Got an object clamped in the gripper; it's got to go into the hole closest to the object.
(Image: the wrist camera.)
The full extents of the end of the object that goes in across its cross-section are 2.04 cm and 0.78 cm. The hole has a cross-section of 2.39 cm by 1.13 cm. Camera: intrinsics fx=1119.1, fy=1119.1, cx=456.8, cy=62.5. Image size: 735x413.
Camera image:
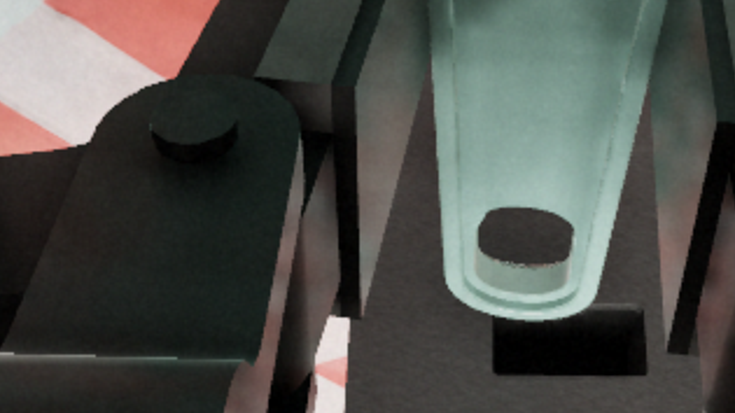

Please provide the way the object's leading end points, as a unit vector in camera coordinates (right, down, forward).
[0.00, 0.63, 0.77]

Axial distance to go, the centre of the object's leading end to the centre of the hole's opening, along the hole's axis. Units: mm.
Hard to tell from nearly end-on: probably 10 to 29 mm. A look from the side would help.

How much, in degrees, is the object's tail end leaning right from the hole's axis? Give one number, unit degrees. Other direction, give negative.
1

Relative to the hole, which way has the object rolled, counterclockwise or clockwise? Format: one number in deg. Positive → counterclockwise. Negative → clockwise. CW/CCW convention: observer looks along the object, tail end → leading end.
-6

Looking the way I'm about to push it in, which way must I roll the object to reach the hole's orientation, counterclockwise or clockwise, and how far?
Counterclockwise, 6°.

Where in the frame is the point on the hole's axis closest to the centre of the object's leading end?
x=581, y=299

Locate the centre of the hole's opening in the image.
x=569, y=338

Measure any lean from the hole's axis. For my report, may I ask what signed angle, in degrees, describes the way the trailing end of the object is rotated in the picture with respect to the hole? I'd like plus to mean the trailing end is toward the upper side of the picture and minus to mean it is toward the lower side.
+12°

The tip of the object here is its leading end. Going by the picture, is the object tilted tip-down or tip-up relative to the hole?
tip-down

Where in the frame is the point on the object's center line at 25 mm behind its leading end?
x=528, y=198

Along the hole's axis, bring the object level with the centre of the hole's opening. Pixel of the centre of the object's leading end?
x=514, y=335

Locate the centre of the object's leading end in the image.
x=519, y=295
